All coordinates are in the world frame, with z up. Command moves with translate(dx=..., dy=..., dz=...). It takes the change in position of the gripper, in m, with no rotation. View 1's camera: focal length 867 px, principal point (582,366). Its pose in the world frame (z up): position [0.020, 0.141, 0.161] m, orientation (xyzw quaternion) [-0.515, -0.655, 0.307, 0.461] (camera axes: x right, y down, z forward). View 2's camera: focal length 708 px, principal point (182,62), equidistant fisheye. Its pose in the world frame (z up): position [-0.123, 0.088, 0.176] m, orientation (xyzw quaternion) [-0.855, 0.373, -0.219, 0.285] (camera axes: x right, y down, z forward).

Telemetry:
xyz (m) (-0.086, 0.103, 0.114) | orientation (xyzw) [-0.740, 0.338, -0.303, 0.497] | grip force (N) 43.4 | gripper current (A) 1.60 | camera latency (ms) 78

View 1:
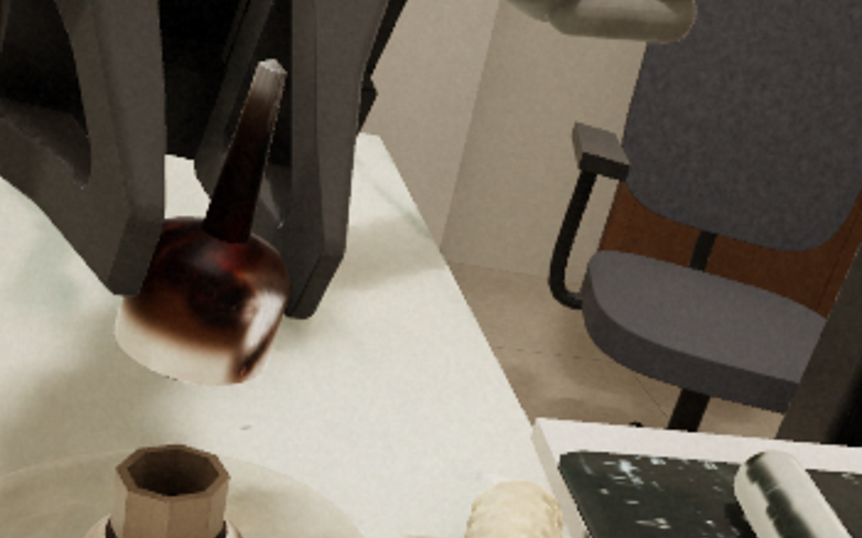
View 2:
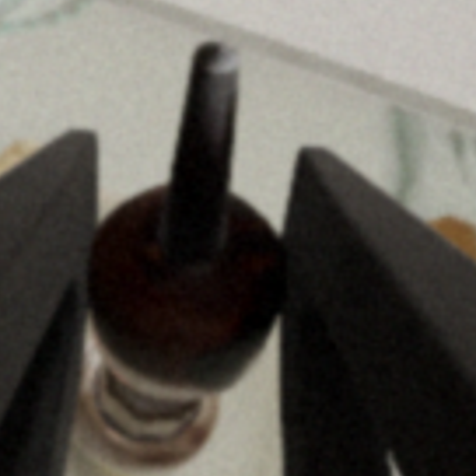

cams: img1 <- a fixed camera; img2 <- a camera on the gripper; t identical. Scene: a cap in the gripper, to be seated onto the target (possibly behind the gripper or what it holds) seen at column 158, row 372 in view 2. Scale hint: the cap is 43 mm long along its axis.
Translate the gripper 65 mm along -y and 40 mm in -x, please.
translate(dx=-0.040, dy=-0.065, dz=0.000)

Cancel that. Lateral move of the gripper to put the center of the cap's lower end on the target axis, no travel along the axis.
translate(dx=0.000, dy=0.000, dz=0.000)
